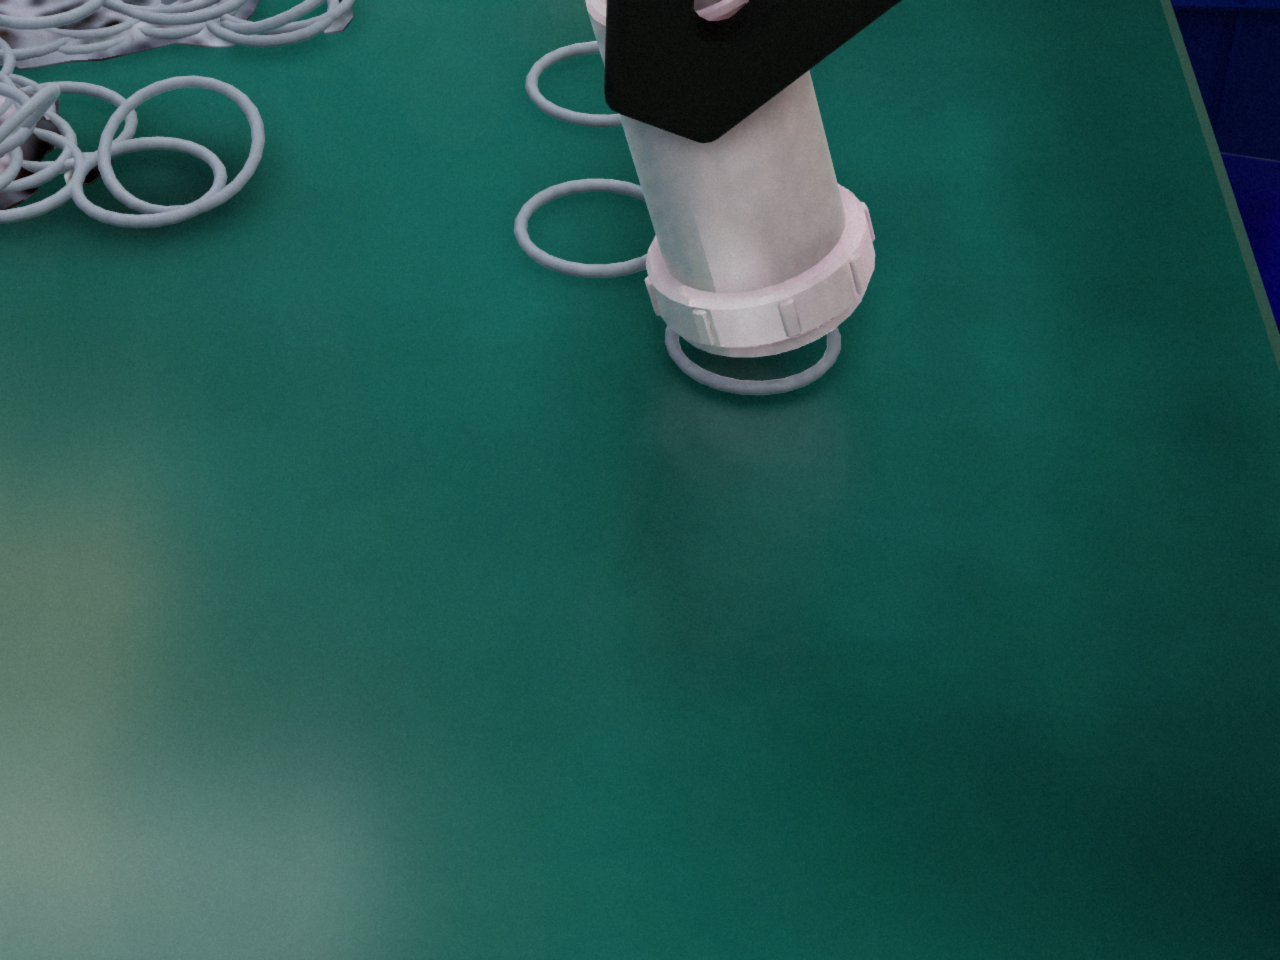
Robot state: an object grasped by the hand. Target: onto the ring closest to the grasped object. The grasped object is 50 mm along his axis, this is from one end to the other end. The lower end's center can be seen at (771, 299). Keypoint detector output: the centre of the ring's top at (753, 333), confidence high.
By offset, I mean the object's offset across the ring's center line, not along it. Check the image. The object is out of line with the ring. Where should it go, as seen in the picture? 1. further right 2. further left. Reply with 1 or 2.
2
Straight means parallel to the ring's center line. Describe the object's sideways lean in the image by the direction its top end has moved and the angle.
Left, 15°
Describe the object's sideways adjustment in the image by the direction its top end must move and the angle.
Right, 15°
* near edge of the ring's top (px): (750, 387)
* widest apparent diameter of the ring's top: 177 px
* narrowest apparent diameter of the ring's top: 104 px
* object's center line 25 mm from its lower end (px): (728, 144)
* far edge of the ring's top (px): (755, 282)
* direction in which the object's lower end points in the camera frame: [0.25, 0.75, 0.61]
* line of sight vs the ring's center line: 54°
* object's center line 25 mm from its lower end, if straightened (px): (779, 140)
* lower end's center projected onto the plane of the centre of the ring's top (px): (768, 348)
